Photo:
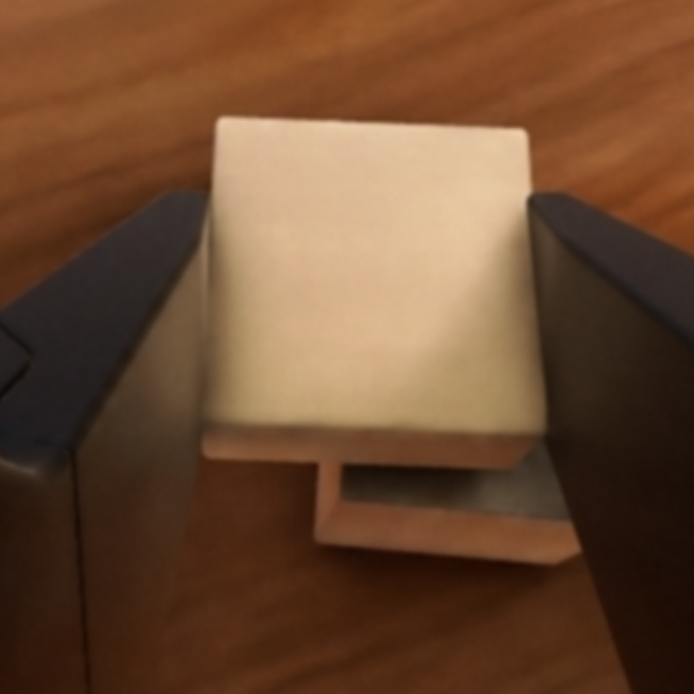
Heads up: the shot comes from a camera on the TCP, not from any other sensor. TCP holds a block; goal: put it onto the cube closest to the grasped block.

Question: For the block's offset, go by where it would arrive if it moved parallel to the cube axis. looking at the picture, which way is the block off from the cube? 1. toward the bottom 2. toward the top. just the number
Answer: 2

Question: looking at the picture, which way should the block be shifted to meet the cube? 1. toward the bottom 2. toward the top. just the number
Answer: 1

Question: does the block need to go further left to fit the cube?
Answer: no

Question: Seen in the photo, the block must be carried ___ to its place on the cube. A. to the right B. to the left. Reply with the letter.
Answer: A

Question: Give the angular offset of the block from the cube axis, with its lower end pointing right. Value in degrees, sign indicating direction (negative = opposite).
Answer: 3

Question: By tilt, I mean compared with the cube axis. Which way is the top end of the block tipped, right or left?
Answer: It's tipped left.

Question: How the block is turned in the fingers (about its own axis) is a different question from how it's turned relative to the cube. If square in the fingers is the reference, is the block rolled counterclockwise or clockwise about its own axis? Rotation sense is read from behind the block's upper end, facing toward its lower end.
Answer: Clockwise

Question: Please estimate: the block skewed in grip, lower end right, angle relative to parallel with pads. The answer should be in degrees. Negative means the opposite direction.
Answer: 0

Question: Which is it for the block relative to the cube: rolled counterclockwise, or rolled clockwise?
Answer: Counterclockwise

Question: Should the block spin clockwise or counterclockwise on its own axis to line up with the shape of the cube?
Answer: Clockwise
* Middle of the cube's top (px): x=491, y=363
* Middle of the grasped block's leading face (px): x=358, y=318
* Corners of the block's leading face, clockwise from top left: x=219, y=181, x=498, y=192, x=513, y=472, x=202, y=459
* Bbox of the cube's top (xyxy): [337, 210, 642, 533]
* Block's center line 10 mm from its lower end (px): x=366, y=286
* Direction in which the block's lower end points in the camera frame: [-0.01, 0.45, 0.89]
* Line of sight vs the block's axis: 18°
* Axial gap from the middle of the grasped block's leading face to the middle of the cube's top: 0.1 cm
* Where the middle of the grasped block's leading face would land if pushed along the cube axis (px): x=356, y=323
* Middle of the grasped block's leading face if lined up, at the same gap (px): x=495, y=359
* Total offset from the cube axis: 1.4 cm
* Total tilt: 3°
